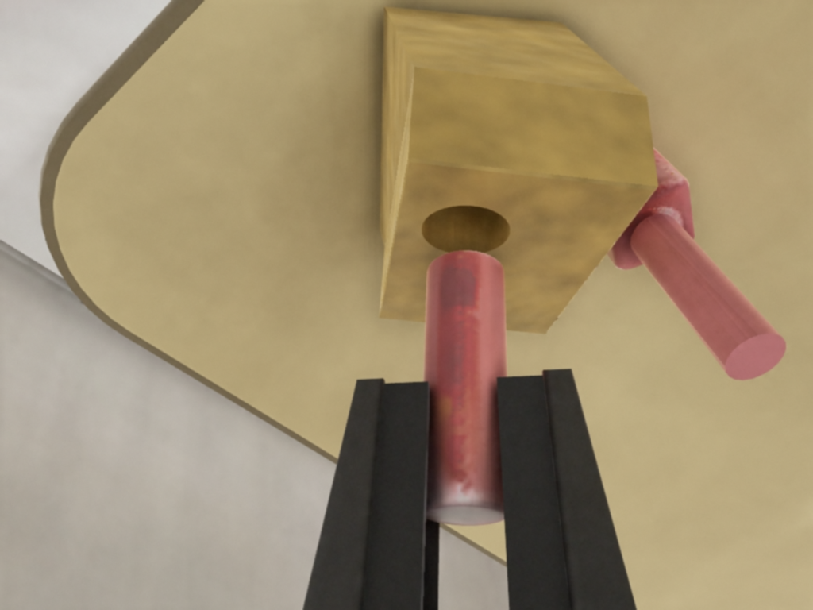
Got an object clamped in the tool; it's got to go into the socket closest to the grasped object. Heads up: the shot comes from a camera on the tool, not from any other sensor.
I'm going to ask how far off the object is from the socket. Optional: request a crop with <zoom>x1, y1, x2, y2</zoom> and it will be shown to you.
<zoom>250, 100, 720, 570</zoom>
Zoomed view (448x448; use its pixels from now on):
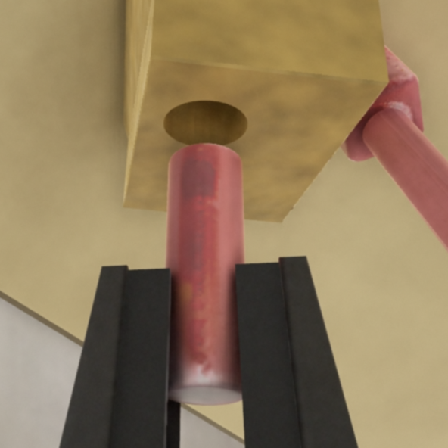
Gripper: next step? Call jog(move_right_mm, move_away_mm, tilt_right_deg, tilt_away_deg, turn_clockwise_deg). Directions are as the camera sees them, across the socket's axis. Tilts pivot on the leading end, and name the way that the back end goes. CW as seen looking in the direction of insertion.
jog(-0.1, -1.7, -1, 5, 0)
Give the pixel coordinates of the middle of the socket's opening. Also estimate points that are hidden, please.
[205, 125]
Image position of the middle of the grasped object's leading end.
[205, 159]
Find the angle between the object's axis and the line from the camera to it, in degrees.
56
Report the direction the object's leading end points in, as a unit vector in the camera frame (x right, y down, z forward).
[0.04, -0.86, 0.51]
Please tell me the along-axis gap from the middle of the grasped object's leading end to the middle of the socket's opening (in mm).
7
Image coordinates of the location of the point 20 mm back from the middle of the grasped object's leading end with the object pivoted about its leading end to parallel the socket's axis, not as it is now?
[203, 252]
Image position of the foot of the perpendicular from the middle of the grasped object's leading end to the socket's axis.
[204, 155]
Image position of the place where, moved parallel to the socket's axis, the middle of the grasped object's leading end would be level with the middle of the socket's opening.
[205, 129]
